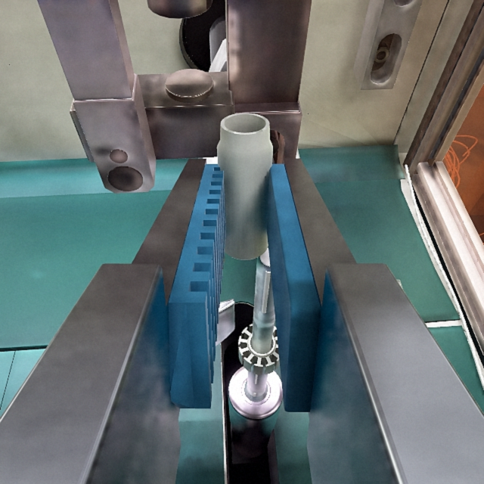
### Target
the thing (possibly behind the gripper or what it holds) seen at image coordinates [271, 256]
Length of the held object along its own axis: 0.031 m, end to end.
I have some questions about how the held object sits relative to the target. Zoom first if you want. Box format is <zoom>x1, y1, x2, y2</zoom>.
<zoom>100, 110, 340, 350</zoom>
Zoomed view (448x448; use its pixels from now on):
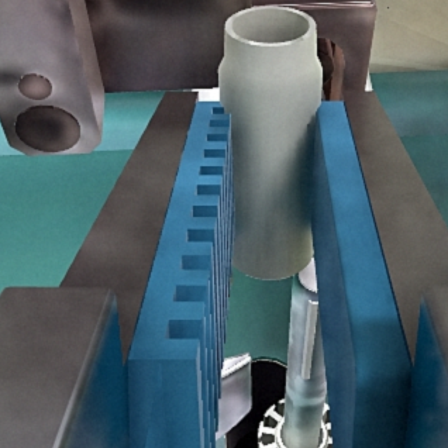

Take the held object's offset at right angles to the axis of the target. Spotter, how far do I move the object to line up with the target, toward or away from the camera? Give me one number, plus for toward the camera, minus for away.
-5.0 mm

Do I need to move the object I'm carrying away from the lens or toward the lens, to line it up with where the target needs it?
I need to move it away from the lens.

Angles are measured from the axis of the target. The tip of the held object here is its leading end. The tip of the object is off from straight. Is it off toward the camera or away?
toward

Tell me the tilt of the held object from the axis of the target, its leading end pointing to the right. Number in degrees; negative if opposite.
2

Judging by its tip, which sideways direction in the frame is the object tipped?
Right

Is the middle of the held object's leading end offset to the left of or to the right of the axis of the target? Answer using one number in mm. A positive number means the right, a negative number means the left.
-6.8

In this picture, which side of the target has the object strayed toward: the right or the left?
It has strayed toward the left.
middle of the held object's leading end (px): (270, 252)
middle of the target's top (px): (319, 273)
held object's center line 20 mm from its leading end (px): (270, 115)
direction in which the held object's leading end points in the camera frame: [0.00, 0.76, 0.65]
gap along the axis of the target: 11.5 mm
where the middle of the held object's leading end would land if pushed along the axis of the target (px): (269, 300)
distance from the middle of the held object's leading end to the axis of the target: 8.4 mm
